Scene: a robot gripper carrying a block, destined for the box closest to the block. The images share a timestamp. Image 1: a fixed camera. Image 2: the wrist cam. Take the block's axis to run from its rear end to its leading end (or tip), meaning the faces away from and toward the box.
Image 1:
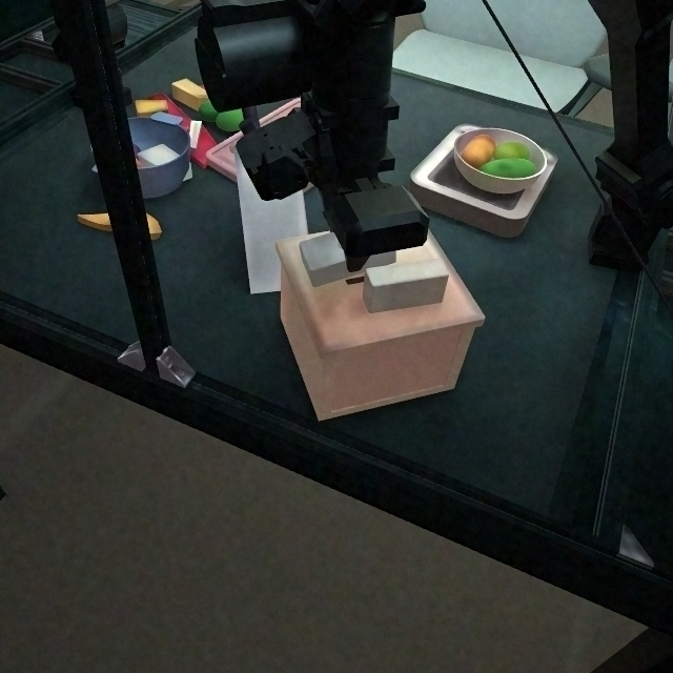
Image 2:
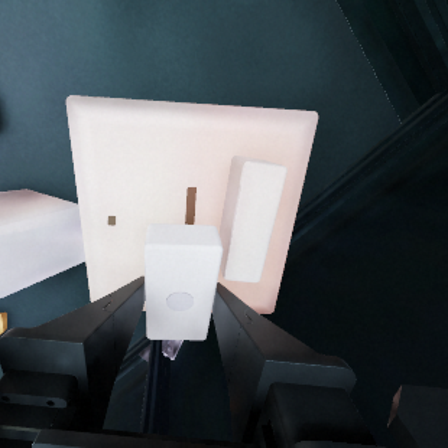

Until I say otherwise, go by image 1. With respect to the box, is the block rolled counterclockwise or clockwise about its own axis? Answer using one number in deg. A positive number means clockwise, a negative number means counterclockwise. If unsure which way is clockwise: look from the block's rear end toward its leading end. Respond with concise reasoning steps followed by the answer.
Across its leading end, its midline runs from (307, 273) to (389, 248)
Matched to the box, that would run from (307, 273) to (389, 248)
So it's rolled about 0°
Answer: 0

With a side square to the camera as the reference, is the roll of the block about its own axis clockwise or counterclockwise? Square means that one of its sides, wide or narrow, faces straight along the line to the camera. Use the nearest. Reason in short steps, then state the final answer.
Across its leading end, its midline runs from (307, 273) to (389, 248)
Square to the camera, that would run from (305, 266) to (392, 255)
So it's rolled about 14° counterclockwise
Answer: counterclockwise

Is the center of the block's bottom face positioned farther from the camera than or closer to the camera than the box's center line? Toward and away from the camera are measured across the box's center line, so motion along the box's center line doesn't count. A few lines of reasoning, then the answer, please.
Image 1: leading end at (348, 261), box at (376, 276)
Image 2: leading end at (179, 273), box at (188, 224)
Let g be the gap along the axis, d the offset away from image 1's camera, and s the offset to the right in image 1
s ≈ -26.8 mm
In image 1 it looks 10.1 mm out along the axis: 0.74 g + 0.67 d + 0.02 s = 10.1
In image 2 it looks 31.3 mm out along the axis: 0.37 g - 0.54 d - 0.76 s = 31.3
Solving: g = 20.2 mm, d = -6.4 mm
Answer: closer

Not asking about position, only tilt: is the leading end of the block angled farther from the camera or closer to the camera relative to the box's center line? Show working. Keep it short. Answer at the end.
If it were straight, the block would be seen about 49° from end-on
It's seen about 45° from end-on
Its rear end leans 49 - 45 = 4° closer to the camera, so its leading end points farther from the camera
Answer: farther

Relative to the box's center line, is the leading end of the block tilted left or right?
right

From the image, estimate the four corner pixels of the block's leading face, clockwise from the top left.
(301, 259), (381, 234), (397, 262), (313, 289)

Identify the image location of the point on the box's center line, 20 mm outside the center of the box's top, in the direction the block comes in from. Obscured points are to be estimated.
(378, 260)

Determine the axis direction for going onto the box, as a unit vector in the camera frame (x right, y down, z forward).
[-0.07, 0.67, 0.74]

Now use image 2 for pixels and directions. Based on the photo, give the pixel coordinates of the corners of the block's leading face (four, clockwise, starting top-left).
(148, 222), (217, 224), (203, 313), (149, 312)

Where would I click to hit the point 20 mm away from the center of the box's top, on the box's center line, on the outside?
(189, 236)

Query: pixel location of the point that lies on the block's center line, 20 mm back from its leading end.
(179, 298)

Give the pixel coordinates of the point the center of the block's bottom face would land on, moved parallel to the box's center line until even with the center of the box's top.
(178, 258)

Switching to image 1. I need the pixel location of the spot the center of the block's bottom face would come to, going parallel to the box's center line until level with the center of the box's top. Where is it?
(346, 277)

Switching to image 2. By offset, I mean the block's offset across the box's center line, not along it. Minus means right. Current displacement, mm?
8.4 mm

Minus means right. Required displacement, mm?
-8.4 mm
